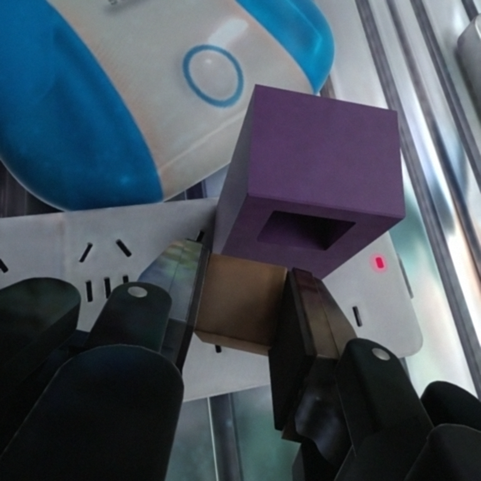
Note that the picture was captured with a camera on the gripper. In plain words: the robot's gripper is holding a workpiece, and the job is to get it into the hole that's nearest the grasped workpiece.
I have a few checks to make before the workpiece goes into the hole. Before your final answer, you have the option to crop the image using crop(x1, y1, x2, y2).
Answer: crop(120, 120, 420, 420)
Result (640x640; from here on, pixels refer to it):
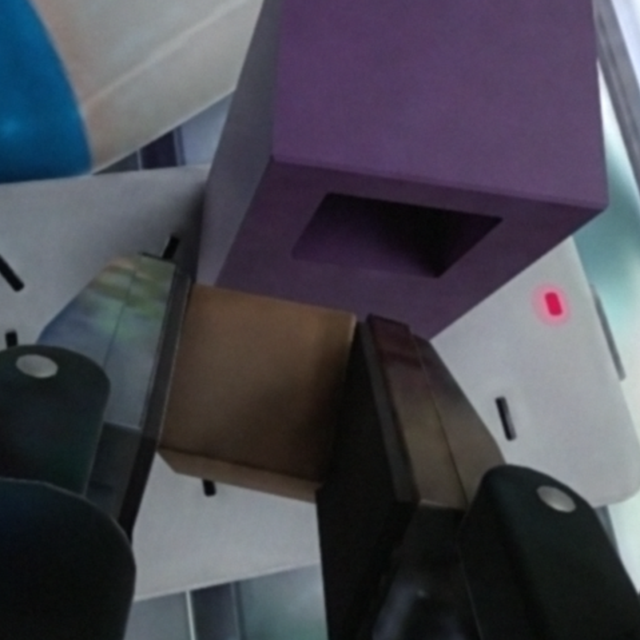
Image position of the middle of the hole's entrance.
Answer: [388, 239]
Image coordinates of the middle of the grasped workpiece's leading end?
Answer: [276, 322]
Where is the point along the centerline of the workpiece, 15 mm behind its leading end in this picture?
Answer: [249, 440]
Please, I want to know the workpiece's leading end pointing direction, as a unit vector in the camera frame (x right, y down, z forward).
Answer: [0.22, -0.91, 0.36]
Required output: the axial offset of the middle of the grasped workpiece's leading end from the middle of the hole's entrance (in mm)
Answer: 9.8 mm
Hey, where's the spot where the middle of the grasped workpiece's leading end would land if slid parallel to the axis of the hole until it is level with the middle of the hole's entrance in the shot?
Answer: [280, 250]
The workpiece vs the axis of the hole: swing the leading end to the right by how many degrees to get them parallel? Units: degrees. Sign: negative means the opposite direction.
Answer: -9
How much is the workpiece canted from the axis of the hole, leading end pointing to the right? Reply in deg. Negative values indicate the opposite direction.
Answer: +9
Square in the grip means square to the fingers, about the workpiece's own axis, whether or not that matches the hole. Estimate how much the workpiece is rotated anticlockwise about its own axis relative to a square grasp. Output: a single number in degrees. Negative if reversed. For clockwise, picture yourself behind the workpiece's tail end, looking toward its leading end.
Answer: +14
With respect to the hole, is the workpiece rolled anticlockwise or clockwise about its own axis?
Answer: anticlockwise
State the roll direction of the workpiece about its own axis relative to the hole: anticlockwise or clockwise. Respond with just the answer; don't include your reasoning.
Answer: anticlockwise
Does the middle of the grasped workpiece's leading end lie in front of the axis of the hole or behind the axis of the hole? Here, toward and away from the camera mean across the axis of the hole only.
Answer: behind
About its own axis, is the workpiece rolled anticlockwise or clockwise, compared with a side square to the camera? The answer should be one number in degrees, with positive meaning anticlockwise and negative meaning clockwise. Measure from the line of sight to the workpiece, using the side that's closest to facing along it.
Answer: +6
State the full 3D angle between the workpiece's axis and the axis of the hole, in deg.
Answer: 9 deg
